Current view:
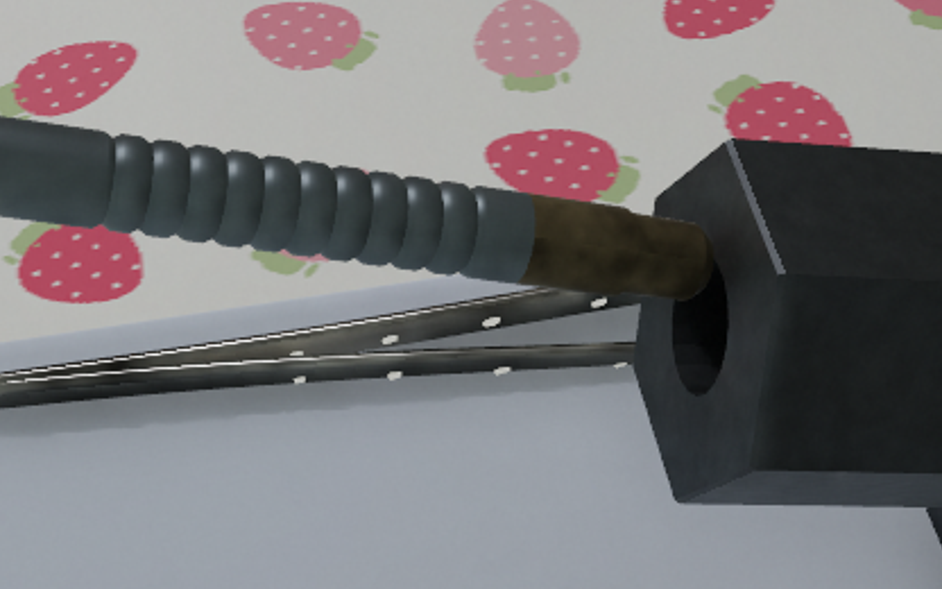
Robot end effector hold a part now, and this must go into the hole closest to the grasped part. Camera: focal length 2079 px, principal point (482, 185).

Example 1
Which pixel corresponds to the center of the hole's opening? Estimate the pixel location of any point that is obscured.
(699, 323)
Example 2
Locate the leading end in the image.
(701, 263)
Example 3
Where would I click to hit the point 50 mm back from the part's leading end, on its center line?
(161, 188)
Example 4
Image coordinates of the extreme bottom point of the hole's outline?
(696, 396)
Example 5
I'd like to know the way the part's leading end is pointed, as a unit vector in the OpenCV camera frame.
[0.94, 0.14, 0.32]
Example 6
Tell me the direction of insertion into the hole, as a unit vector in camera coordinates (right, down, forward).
[0.96, 0.06, 0.29]
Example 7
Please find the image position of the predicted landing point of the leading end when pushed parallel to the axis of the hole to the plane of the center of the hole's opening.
(715, 264)
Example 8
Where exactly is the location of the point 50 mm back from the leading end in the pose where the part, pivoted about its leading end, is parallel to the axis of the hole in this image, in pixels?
(154, 235)
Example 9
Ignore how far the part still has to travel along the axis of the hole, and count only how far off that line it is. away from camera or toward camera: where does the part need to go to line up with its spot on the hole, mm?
away from camera, 3.3 mm
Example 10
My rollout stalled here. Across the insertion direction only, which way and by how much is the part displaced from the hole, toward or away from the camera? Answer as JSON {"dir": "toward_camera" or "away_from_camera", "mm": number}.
{"dir": "toward_camera", "mm": 3.3}
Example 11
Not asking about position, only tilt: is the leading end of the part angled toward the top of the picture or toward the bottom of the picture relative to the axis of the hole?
Down
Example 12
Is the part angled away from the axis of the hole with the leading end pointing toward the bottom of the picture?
Yes
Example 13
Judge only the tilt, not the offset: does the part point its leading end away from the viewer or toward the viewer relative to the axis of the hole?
Away
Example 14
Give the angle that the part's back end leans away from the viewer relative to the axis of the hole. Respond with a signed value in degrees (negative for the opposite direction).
-2.1
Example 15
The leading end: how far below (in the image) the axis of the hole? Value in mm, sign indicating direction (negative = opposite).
-5.6
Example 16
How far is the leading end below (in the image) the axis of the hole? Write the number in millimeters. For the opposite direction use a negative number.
-5.6
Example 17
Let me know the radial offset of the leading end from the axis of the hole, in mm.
6.5 mm
